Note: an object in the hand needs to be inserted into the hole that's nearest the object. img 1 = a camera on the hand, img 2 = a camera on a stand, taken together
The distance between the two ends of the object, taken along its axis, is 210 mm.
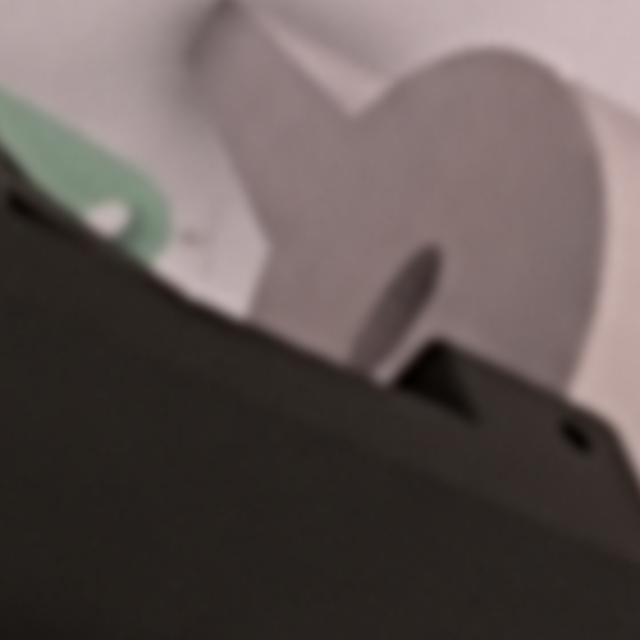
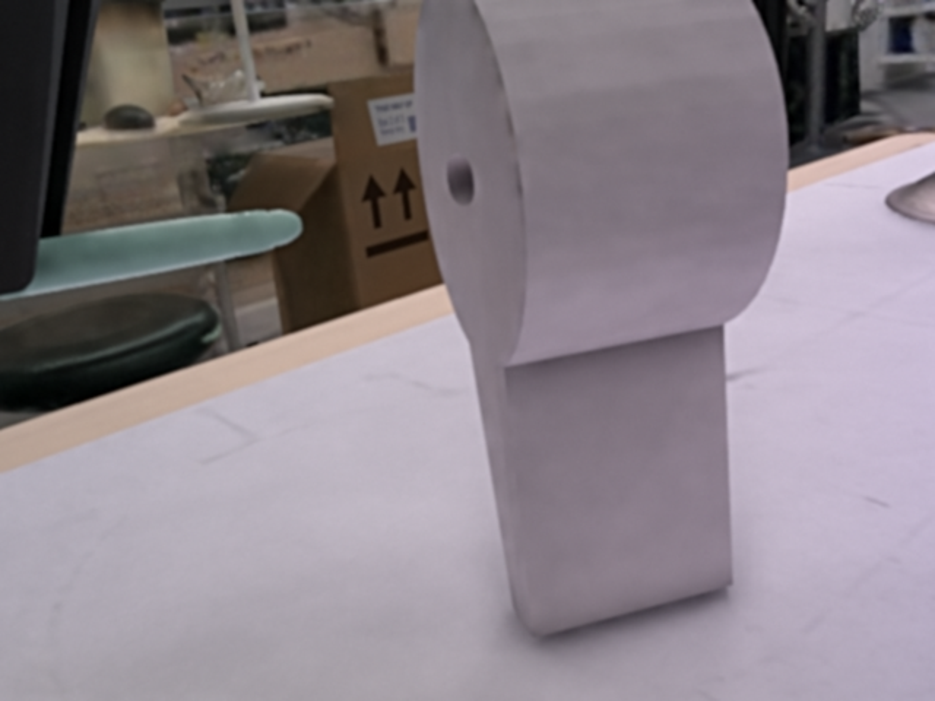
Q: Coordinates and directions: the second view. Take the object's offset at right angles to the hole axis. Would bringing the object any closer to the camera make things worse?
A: Yes
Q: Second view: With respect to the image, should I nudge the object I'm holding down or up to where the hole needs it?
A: up
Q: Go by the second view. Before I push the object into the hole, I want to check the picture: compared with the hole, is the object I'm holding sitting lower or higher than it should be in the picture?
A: lower
